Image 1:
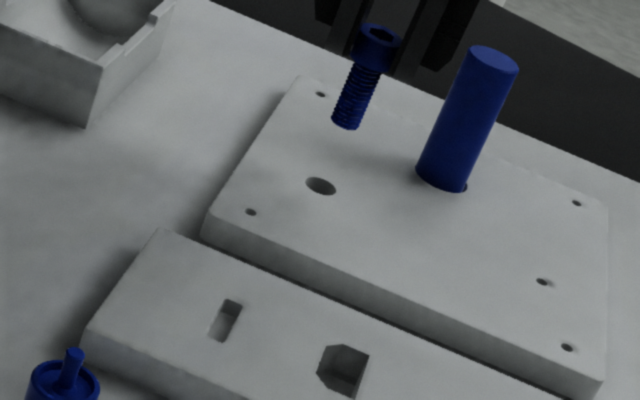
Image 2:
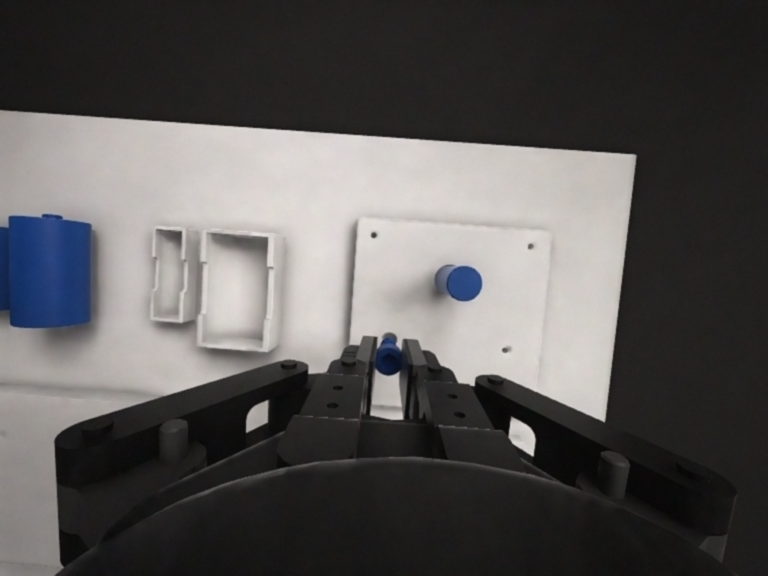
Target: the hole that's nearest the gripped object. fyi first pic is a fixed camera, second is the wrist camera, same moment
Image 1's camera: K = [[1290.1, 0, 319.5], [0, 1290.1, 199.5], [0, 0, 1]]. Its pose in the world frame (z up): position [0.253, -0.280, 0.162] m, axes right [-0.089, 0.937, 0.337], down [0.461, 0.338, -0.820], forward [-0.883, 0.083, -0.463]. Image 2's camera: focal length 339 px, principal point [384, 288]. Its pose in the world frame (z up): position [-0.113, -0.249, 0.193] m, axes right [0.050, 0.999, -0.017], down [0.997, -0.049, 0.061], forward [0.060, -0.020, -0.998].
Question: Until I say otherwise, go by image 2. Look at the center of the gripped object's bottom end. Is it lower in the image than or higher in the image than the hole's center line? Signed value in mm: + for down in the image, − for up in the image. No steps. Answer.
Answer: -2

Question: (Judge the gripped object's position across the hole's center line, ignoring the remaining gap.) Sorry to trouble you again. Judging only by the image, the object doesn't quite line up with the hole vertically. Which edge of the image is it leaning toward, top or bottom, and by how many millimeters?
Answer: Top, 2 mm

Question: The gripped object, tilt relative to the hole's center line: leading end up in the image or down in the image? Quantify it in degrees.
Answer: 2 deg up
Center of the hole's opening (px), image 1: [320, 185]
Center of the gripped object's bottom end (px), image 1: [344, 123]
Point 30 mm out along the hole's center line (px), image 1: [357, 94]
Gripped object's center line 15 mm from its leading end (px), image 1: [363, 76]
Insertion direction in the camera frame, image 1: [-0.34, 0.82, 0.46]
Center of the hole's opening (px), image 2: [389, 340]
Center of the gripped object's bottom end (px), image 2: [388, 345]
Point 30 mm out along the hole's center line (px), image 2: [389, 353]
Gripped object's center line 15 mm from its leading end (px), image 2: [388, 353]
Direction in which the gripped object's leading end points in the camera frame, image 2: [0.01, -0.09, 1.00]
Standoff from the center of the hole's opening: 20 mm
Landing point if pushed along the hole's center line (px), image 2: [388, 337]
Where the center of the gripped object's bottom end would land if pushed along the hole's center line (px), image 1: [319, 182]

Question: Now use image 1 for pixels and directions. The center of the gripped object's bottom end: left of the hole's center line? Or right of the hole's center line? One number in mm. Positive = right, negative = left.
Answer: -1
